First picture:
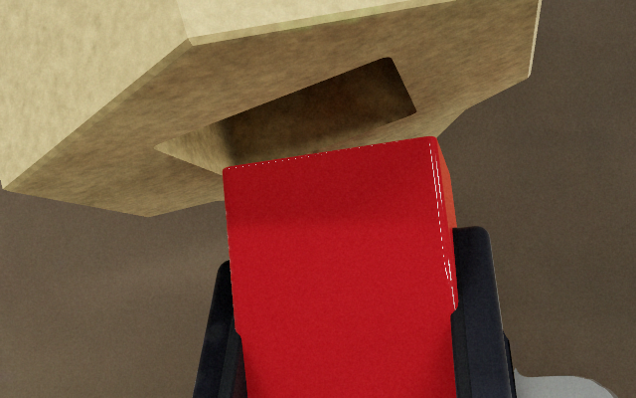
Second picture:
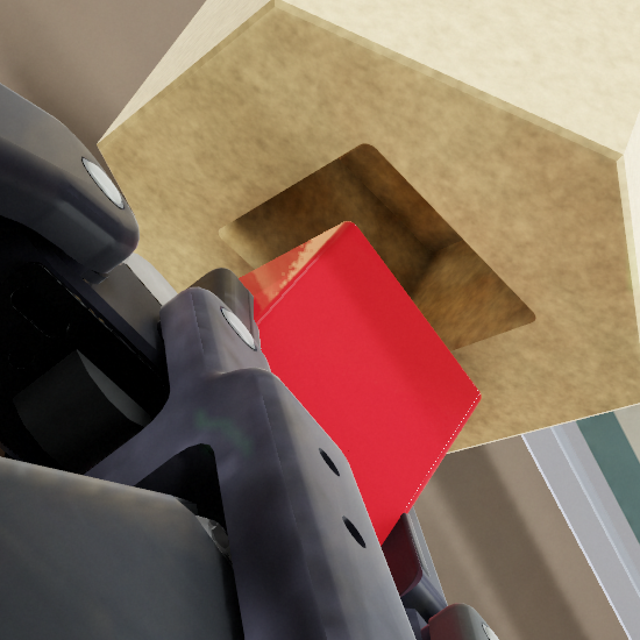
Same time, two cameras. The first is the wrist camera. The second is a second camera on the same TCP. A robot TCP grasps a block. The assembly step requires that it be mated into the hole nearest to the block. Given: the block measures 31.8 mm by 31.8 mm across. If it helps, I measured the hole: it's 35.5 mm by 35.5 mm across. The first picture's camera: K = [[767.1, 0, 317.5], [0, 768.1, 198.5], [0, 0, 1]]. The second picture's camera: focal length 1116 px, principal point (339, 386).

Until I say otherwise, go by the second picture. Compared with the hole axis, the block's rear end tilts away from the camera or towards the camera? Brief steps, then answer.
If it were straight, the block would be seen about 55° from end-on
It's seen about 49° from end-on
Its rear end leans 55 - 49 = 6° towards the camera, so its leading end points away from the camera
=> Towards
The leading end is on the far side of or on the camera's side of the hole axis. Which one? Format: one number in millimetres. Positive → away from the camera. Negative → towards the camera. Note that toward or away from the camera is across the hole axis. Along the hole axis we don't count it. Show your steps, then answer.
The second picture: leading end at (344, 341), hole at (371, 274)
The first picture: leading end at (345, 170), hole at (299, 128)
Let g be the gap along the axis, d the offset away from the second picture's camera, and s the offset to the right in the second picture
s ≈ 1.0 mm
In the second picture it looks 10.5 mm out along the axis: 0.78 g + 0.62 d = 10.5
In the first picture it looks 5.1 mm across the axis (right is positive): 0.6 d + 0.8 s = 5.1
Solving: g = 7.8 mm, d = 7.2 mm
=> +7.2
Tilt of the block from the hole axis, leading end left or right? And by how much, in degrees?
9 deg right
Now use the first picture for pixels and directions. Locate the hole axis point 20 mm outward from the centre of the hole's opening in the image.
(337, 248)
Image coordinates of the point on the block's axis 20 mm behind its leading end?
(359, 294)
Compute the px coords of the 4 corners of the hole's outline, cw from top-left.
(149, 147), (390, 54), (417, 112), (234, 180)
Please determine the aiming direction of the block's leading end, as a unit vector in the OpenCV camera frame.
[-0.10, -0.98, 0.16]
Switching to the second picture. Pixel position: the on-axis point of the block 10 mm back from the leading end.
(310, 383)
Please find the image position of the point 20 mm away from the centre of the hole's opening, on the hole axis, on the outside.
(318, 378)
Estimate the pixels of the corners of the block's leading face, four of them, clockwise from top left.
(214, 290), (351, 216), (486, 398), (339, 444)
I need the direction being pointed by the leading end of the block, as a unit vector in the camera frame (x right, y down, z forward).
[0.48, -0.61, 0.63]
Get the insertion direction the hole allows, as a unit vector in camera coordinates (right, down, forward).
[0.37, -0.76, 0.54]
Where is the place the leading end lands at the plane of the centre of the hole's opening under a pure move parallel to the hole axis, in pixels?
(363, 303)
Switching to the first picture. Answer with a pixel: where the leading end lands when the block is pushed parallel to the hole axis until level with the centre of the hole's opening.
(331, 126)
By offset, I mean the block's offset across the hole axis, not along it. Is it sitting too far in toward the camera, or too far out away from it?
Too far out away from it
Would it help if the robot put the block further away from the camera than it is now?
No
